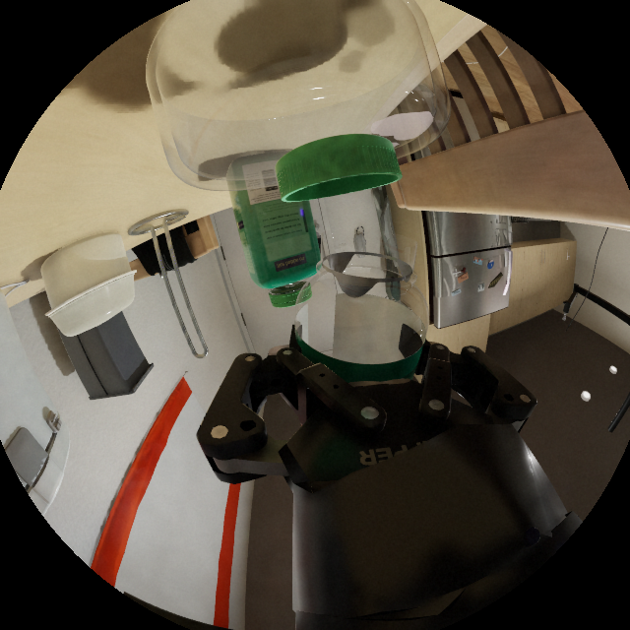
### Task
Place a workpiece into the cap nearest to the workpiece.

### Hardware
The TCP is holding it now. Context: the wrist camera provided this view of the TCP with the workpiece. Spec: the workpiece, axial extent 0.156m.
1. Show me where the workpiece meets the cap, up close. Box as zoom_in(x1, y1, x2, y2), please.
zoom_in(220, 80, 560, 420)
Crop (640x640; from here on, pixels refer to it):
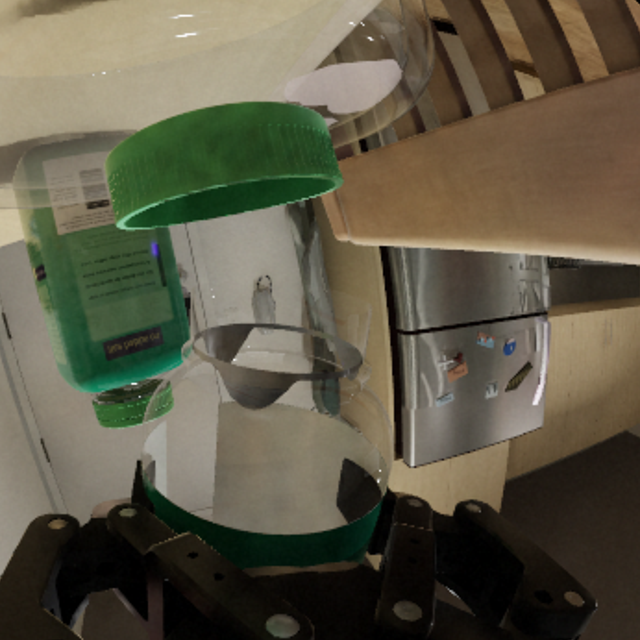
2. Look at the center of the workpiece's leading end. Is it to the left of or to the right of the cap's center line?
right
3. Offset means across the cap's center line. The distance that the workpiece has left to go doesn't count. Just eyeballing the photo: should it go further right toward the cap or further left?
It should go further left.
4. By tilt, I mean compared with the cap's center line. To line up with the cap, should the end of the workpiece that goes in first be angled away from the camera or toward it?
away
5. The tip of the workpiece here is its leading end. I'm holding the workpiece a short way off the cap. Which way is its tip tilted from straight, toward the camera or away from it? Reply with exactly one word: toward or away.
toward
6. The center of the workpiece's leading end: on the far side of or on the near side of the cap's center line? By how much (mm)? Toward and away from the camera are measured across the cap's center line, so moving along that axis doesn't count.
Unclear from this view: probably between 7.0 mm to the near side and 8.0 mm to the far side. I'd look again from closer, or from another side.
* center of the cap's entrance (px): [229, 201]
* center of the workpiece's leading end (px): [281, 293]
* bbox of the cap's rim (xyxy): [122, 176, 336, 225]
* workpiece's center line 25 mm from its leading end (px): [274, 377]
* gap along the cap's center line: 27.1 mm
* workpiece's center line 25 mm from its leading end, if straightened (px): [294, 379]
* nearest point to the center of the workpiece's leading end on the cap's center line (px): [248, 300]
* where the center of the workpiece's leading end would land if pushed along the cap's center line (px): [263, 198]
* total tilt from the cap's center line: 13.9 degrees
